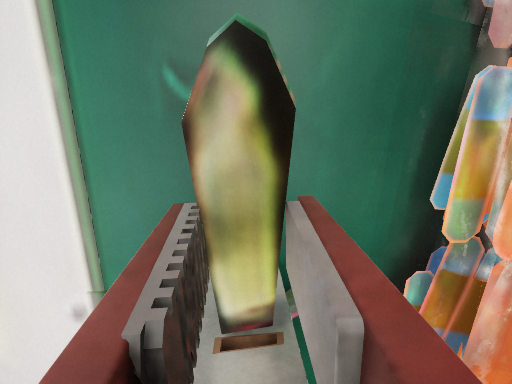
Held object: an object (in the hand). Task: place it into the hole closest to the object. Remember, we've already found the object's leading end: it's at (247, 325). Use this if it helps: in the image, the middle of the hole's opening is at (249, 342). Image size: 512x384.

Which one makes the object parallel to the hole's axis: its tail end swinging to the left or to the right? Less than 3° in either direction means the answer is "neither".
neither

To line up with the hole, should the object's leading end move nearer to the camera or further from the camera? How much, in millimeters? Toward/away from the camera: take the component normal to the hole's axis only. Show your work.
Leading end at (247, 325), hole at (249, 342)
Gap along the axis ≈ 3.7 mm
Pushed straight in, it lands at (248, 333)
Its miss has a component of 8.8 px further from the camera
Scale that way ≈ 2.27 px/mm
Offset = 8.8 / 2.27 = 3.9 mm
Final answer: Nearer, 3.9 mm

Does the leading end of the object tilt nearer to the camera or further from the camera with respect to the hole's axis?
Further
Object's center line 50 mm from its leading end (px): (241, 230)
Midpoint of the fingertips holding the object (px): (245, 237)
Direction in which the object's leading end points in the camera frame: [0.01, 0.74, 0.67]
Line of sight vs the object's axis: 25°
